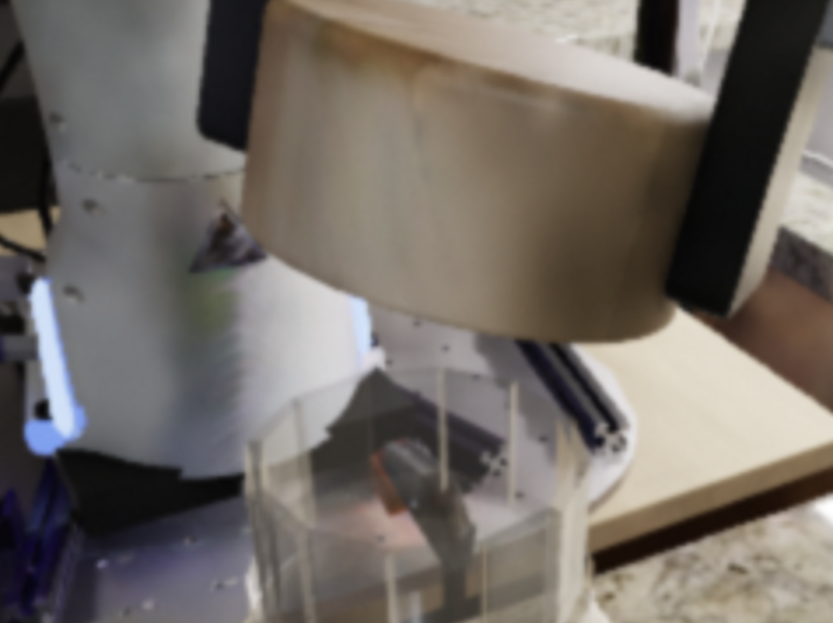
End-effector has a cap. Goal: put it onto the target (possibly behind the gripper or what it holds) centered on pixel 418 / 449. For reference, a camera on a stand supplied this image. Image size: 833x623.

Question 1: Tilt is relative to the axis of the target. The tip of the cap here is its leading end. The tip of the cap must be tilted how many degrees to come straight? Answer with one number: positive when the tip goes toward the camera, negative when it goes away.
-8°
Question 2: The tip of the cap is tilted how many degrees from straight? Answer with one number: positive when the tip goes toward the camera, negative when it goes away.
+8°
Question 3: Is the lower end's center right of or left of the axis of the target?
right
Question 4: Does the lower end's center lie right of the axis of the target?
yes
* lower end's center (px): (462, 259)
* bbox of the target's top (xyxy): [245, 367, 587, 556]
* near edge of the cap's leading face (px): (477, 335)
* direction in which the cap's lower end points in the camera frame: [-0.24, 0.86, 0.44]
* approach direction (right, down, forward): [-0.03, 0.81, 0.58]
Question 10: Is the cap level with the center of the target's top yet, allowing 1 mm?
no
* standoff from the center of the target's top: 25.6 mm
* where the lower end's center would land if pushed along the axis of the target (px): (464, 449)
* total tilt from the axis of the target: 15 degrees
